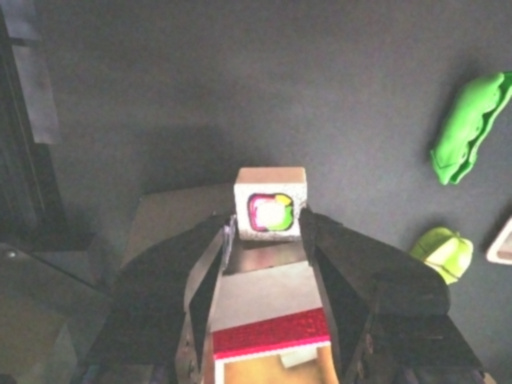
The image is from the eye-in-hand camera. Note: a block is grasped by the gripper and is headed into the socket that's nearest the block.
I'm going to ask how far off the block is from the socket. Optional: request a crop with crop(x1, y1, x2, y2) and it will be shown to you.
crop(230, 160, 360, 290)
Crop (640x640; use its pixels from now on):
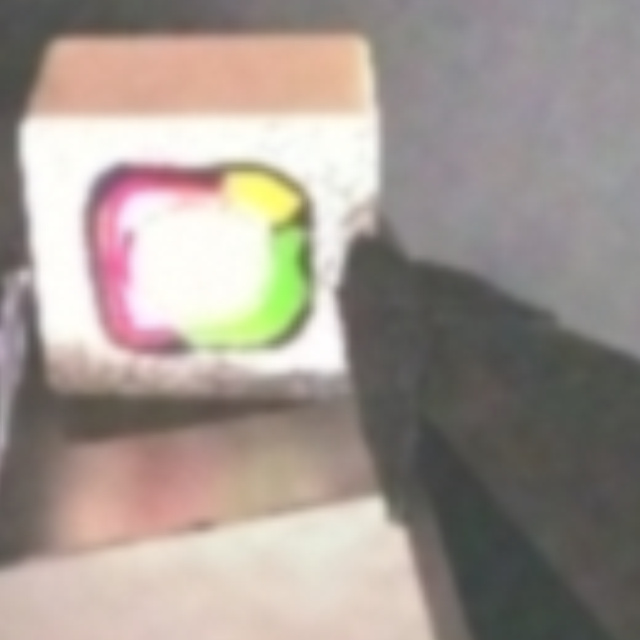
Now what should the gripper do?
Turn the block 17.5° counterclockwise, as seen from its back end. Then slide it straight in.
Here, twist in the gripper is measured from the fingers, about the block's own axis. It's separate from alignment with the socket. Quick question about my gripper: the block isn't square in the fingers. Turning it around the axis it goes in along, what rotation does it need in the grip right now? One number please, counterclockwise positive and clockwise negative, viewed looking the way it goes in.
5.8°
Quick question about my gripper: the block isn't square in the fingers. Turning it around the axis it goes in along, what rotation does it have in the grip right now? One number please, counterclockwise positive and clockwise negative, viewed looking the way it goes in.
-5.8°
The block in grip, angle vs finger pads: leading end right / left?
Right
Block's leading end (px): (210, 343)
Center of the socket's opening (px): (209, 357)
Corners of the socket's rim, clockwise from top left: (37, 328), (330, 278), (396, 389), (68, 450)
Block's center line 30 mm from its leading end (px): (205, 126)
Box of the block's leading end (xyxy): [48, 292, 368, 402]
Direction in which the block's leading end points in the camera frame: [0.05, 0.87, 0.49]
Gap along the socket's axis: 1.8 mm
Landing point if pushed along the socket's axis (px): (210, 355)
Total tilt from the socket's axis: 0.9°
